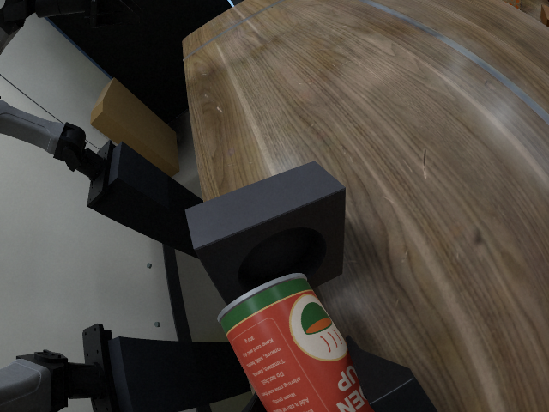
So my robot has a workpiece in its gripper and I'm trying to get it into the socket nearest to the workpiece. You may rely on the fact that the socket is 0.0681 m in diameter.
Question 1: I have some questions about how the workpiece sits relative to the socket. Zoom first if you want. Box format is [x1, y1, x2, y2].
[70, 122, 360, 412]
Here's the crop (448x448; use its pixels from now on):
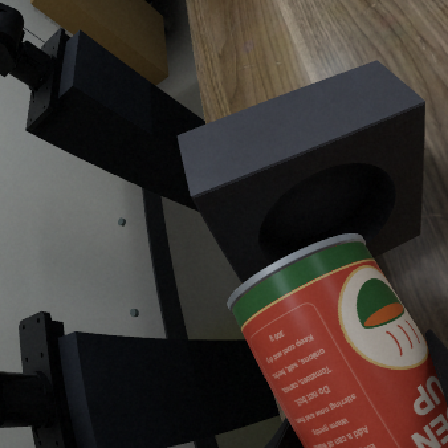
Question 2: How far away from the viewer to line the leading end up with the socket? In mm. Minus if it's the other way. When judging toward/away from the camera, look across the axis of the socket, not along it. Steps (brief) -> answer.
Leading end at [296, 274], socket at [330, 222]
Gap along the axis ≈ 13.0 mm
Pushed straight in, it lands at [286, 253]
Its miss has a component of 7.1 px away from the viewer
Scale that way ≈ 1.27 px/mm
Offset = 7.1 / 1.27 = 5.6 mm
=> -5.6
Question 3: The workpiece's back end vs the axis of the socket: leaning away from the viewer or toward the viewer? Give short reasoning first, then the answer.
If it were straight, the workpiece would be seen about 58° from end-on
It's seen about 76° from end-on
Its back end leans 76 - 58 = 18° away from the viewer, so its leading end points toward the viewer
=> Away
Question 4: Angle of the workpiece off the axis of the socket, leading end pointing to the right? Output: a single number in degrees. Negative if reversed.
-2
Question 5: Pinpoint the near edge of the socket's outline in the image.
[311, 175]
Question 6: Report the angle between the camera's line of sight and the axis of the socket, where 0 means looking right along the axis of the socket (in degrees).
54°
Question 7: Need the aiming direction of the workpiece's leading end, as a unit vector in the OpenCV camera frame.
[-0.47, -0.73, 0.50]
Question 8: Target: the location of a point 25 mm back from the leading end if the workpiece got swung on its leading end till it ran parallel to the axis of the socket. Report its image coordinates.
[318, 320]
